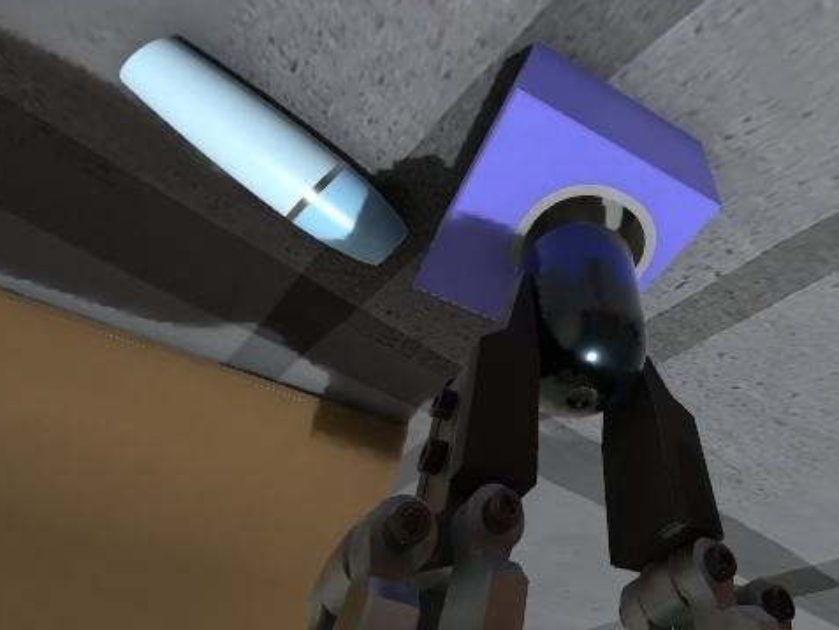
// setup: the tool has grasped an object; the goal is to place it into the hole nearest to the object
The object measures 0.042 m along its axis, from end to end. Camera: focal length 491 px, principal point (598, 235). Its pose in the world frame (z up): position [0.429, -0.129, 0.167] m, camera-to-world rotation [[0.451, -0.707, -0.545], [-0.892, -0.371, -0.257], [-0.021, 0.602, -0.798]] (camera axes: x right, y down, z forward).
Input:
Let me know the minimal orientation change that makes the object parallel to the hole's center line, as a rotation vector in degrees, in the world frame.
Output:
[-5, -2, 0]
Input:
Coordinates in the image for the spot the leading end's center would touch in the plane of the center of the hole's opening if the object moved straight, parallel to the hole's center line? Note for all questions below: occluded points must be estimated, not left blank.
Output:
(575, 255)
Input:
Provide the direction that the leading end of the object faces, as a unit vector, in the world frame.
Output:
[-0.03, 0.10, -0.99]
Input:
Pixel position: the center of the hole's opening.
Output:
(582, 251)
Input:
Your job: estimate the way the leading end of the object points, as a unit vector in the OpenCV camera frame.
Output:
[-0.08, -0.61, 0.79]
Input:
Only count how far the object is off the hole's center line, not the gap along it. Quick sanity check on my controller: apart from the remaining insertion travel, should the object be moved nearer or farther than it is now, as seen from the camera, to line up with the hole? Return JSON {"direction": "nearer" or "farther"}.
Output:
{"direction": "nearer"}
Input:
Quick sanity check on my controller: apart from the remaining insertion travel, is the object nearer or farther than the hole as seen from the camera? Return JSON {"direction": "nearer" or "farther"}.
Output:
{"direction": "farther"}
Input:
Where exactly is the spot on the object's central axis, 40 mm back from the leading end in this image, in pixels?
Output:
(581, 391)
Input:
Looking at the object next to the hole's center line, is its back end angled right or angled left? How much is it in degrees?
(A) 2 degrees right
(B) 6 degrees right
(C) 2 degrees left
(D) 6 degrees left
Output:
B
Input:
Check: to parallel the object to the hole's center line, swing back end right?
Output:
No
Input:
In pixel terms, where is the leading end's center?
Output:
(574, 272)
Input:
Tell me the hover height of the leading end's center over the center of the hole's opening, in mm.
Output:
7.8 mm
